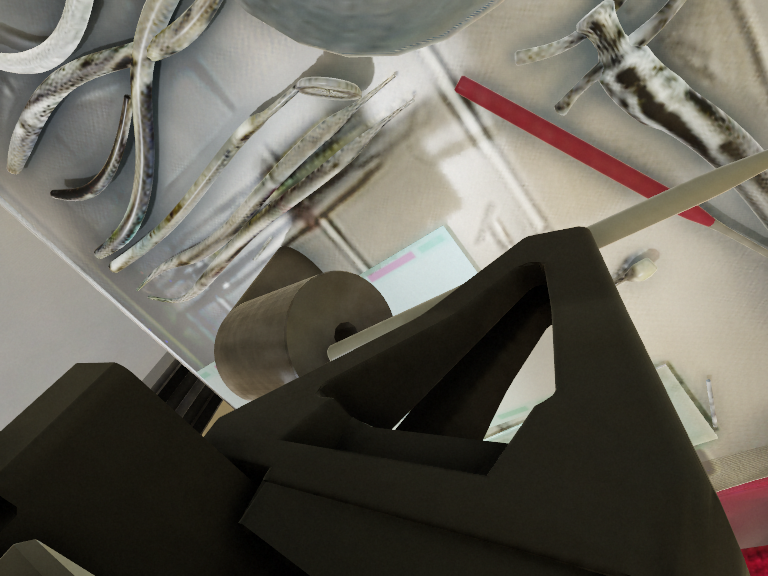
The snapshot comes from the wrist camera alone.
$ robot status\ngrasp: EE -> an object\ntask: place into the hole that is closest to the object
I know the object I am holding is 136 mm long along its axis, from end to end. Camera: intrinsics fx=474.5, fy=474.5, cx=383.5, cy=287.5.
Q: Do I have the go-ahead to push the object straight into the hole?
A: Not yet. Swing the object's rear end 15 deg down in the image and 31 deg toward the camera, pivoting on its leading end. Move the object 5 mm up in the image and 7 mm away from the camera. Then slide it straight in.
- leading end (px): [332, 356]
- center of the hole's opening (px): [346, 336]
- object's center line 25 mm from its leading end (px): [418, 317]
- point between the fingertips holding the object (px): [562, 248]
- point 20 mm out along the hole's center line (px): [393, 328]
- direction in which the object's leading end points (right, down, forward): [-0.86, 0.42, 0.28]
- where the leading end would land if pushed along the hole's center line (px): [327, 356]
